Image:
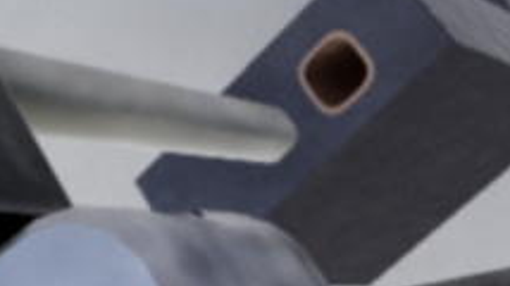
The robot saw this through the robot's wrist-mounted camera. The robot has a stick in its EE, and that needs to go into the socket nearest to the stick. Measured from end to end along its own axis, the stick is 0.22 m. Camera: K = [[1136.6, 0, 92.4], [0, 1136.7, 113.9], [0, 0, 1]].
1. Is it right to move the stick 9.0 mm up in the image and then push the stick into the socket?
Not yet. Tilt the stick's rear end 6° away from the camera, pivoting on its leading end. Then make that move, and push it straight in.
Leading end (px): (274, 135)
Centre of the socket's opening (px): (335, 72)
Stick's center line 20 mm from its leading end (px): (187, 120)
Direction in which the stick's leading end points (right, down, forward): [0.57, 0.09, 0.81]
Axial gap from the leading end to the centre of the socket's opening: 9.6 mm
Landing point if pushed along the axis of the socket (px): (316, 143)
